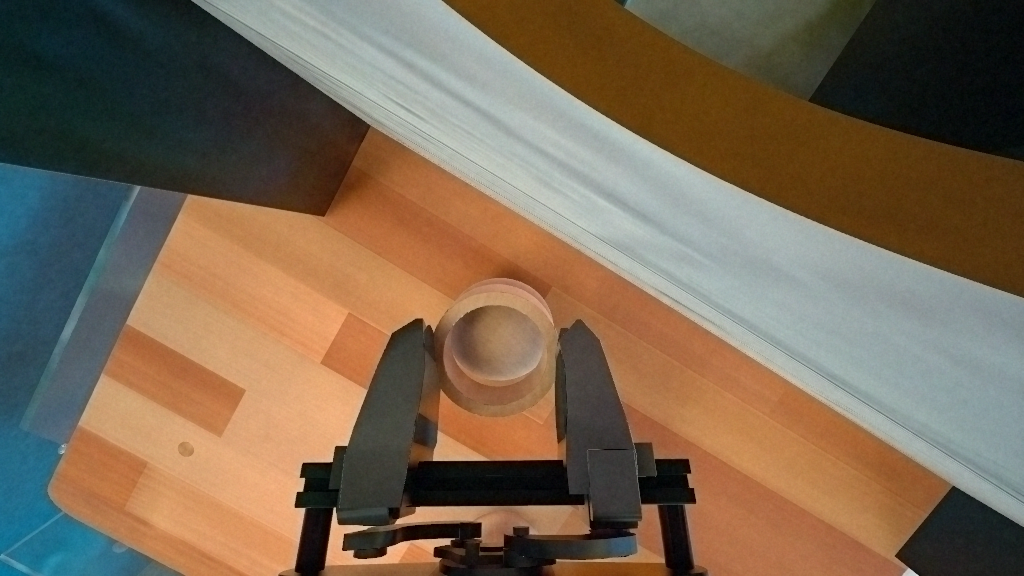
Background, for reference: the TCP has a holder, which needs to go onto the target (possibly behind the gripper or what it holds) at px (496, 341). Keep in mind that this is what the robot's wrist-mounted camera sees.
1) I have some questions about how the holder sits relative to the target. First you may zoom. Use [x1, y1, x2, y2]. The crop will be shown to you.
[390, 310, 570, 490]
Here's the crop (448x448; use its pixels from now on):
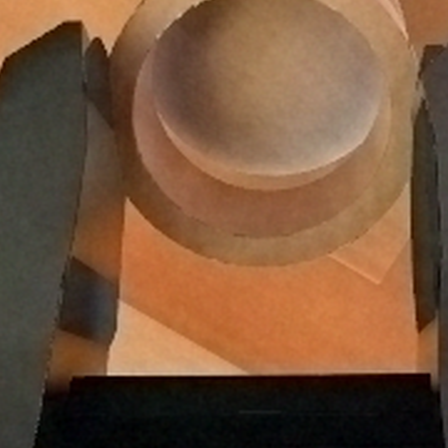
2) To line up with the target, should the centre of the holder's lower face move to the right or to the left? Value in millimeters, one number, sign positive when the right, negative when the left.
-0.2
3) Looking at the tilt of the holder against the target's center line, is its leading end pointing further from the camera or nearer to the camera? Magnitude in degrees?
0°
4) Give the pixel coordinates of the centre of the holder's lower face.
[267, 80]
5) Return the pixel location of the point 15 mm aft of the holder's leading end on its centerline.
[262, 113]
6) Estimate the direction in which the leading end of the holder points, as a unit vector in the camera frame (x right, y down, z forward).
[0.01, -0.15, 0.99]
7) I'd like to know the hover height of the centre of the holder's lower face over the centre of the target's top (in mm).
1.1 mm
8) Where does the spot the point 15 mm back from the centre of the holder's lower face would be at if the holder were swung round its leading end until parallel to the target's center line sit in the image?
[261, 113]
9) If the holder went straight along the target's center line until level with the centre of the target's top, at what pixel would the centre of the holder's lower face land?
[267, 78]
